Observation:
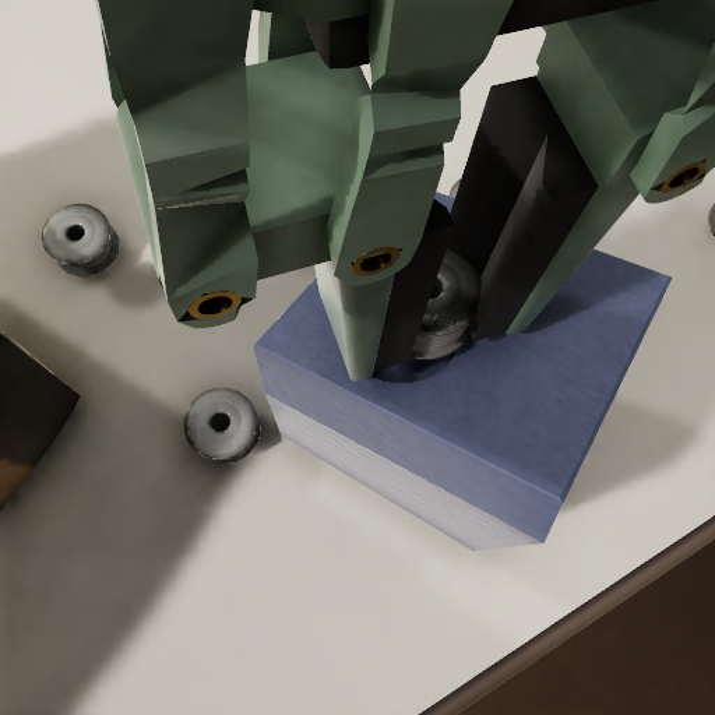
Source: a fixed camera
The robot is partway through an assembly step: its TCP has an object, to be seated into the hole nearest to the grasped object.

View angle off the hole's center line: 40°

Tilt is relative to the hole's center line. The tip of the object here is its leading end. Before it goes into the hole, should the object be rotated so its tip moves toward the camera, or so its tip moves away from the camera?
It should be rotated so its tip moves toward the camera.

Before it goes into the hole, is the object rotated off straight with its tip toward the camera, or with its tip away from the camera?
It's rotated with its tip away from the camera.

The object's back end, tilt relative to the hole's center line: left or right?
Right

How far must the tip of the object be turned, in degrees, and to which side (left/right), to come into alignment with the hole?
4 degrees, right
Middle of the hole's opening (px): x=400, y=336
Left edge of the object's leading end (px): x=370, y=311
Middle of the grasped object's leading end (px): x=421, y=315
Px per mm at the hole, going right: 4.6
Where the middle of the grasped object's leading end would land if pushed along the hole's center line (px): x=420, y=328

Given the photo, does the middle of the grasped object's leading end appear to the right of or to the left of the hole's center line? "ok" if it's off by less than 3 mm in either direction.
Right
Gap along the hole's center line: 5 mm

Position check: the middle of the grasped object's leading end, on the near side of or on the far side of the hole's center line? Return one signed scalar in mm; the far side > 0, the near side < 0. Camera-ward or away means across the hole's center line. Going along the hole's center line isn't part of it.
+2

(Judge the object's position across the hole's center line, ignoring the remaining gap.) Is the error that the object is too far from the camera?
Yes
